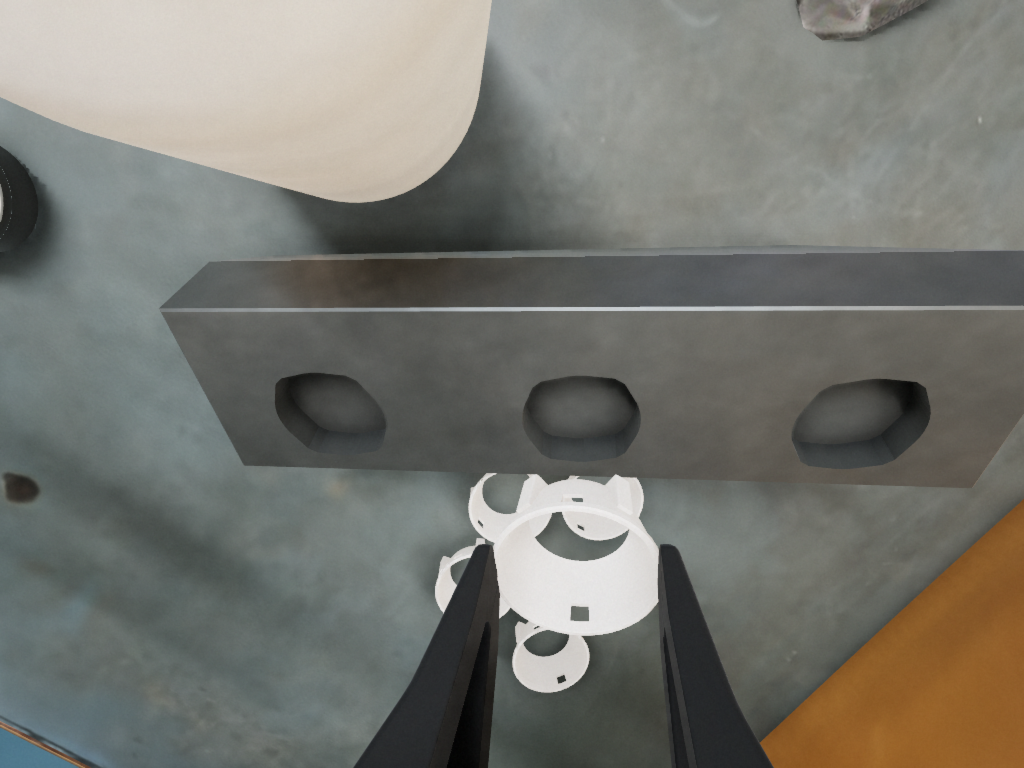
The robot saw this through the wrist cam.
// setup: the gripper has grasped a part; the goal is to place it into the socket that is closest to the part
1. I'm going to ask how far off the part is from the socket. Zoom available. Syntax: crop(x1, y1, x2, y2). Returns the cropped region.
crop(400, 280, 740, 620)
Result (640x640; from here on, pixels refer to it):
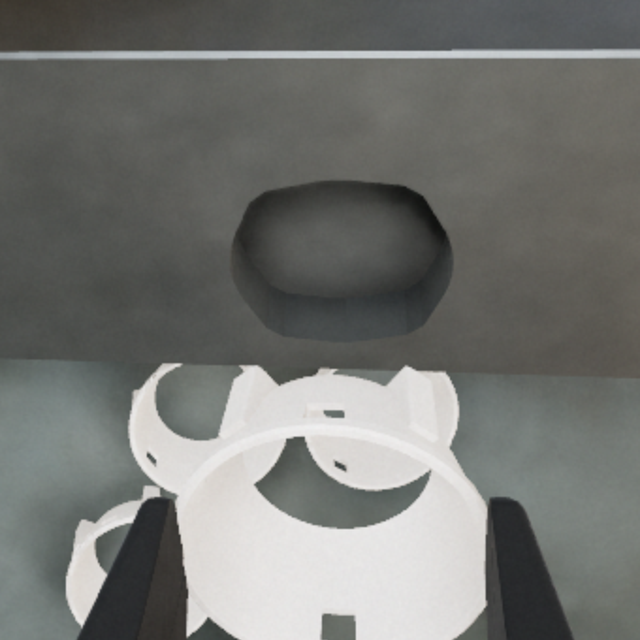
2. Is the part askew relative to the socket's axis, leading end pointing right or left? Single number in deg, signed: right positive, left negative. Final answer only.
+1.9
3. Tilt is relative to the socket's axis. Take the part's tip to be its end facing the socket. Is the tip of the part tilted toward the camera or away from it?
away
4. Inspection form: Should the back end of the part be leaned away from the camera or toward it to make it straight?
The back end should be leaned 12.7° away from the camera.
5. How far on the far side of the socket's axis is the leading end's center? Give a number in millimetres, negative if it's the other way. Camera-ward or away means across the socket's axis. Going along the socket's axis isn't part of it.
+0.2
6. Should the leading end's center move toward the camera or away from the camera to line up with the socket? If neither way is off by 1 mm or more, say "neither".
neither
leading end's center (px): [336, 458]
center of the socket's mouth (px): [340, 266]
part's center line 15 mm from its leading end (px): [331, 541]
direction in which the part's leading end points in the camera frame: [0.14, -0.45, 0.88]
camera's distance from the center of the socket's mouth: 17.0 cm
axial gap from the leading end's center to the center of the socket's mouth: 36.6 mm
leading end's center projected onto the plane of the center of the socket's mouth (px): [337, 267]
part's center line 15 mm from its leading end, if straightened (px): [335, 559]
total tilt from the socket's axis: 12.9 degrees
